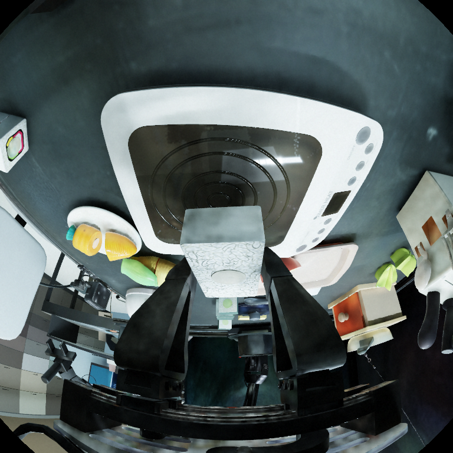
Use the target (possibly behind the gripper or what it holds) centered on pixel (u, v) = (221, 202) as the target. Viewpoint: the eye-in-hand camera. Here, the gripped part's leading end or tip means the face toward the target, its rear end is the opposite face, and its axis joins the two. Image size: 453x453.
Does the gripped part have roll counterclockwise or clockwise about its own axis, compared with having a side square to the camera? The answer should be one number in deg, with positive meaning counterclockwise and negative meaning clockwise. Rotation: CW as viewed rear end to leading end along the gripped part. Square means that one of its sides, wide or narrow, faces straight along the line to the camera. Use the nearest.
4.3
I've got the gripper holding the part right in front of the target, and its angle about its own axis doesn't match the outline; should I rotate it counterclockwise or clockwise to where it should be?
Rotate it 7.9° clockwise.
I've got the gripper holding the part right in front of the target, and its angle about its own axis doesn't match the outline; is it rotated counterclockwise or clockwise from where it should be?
It's rotated 7.9° counterclockwise from where it should be.
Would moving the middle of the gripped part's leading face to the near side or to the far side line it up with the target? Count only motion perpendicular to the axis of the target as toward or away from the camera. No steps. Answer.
Near side
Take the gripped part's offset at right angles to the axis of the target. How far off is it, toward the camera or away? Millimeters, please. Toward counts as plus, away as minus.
-6.4 mm
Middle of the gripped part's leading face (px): (227, 246)
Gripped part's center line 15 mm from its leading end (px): (227, 268)
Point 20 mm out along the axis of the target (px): (221, 225)
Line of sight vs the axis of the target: 45.3 degrees
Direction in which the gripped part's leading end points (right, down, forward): [0.01, -0.79, 0.62]
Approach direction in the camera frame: [0.00, -0.79, 0.61]
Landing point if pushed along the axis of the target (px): (227, 208)
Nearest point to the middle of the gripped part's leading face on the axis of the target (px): (221, 240)
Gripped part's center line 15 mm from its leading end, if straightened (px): (227, 268)
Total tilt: 0.3 degrees
